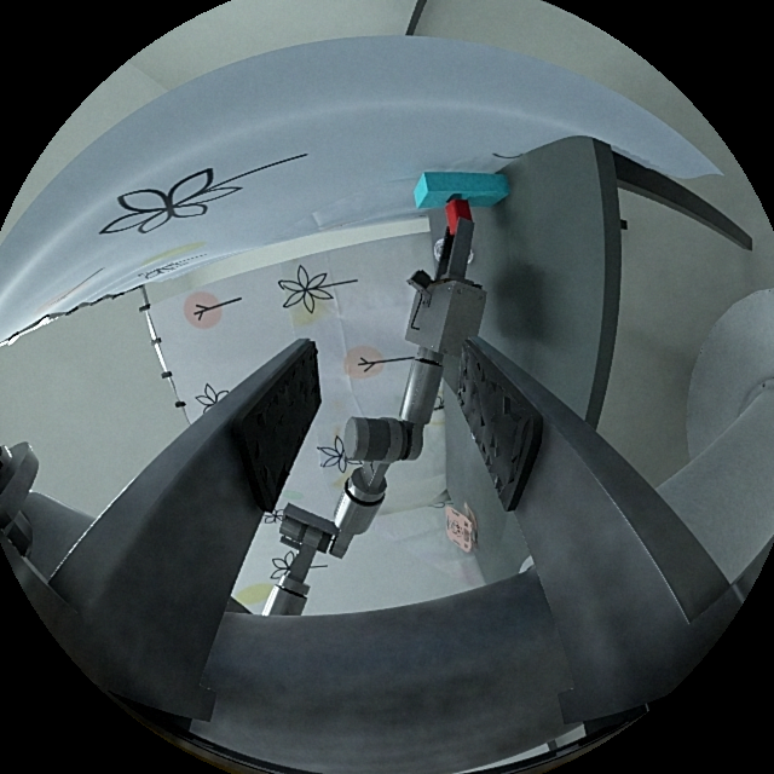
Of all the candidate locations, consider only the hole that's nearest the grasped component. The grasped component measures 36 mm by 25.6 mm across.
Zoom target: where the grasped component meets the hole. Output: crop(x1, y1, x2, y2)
crop(400, 140, 530, 270)
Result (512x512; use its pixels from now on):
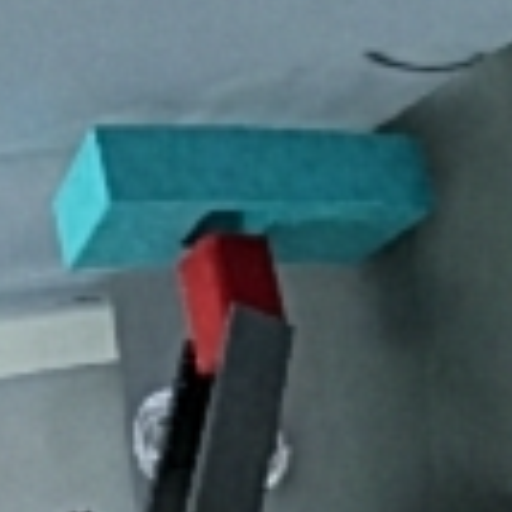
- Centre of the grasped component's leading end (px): (221, 247)

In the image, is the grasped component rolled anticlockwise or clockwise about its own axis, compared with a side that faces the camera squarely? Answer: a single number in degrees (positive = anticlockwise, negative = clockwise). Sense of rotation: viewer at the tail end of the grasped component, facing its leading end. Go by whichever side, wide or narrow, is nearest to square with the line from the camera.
-25.8
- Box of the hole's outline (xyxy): [176, 209, 284, 247]
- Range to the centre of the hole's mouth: 43.2 cm
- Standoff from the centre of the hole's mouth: 1.9 mm
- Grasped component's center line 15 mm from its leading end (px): (229, 284)
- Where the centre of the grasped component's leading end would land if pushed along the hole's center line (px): (220, 243)
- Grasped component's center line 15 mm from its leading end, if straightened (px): (228, 284)
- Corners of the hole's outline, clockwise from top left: (208, 209), (284, 209), (247, 246), (176, 247)
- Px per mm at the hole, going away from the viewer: 0.9

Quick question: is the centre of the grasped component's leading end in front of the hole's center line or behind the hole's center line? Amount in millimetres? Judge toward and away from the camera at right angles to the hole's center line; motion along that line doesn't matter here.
Can't tell exactly from this view: somewhere between 9.0 mm behind and 31.0 mm behind. I'd look again from closer, or from another side.
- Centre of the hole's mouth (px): (228, 228)
